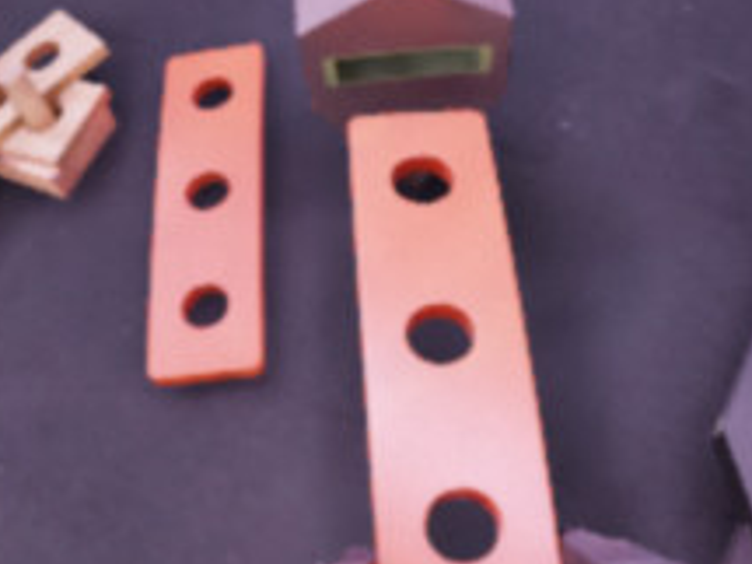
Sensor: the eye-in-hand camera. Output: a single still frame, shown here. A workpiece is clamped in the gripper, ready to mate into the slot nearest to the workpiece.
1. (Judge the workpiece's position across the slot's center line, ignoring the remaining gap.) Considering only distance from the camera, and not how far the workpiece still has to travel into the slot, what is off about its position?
It is too far from the camera
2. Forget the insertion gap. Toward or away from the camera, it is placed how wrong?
Too far away from the camera
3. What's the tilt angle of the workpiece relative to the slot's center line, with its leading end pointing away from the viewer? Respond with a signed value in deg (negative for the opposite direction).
4
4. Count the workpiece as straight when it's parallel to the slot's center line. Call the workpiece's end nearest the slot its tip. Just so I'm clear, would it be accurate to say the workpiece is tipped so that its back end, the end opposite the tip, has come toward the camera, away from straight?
Yes
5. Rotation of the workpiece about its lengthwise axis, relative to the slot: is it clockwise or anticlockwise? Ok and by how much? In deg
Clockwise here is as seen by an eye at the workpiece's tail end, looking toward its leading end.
Clockwise, 3 degrees
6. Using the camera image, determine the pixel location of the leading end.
[415, 120]
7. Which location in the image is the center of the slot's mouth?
[408, 64]
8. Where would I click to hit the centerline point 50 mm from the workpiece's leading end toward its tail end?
[439, 318]
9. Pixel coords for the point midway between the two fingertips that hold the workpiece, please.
[465, 547]
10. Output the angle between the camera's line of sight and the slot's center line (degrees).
47 degrees
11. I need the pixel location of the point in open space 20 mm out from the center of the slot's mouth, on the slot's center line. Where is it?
[417, 132]
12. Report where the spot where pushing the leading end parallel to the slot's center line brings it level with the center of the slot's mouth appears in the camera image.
[409, 76]
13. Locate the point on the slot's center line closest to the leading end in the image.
[414, 108]
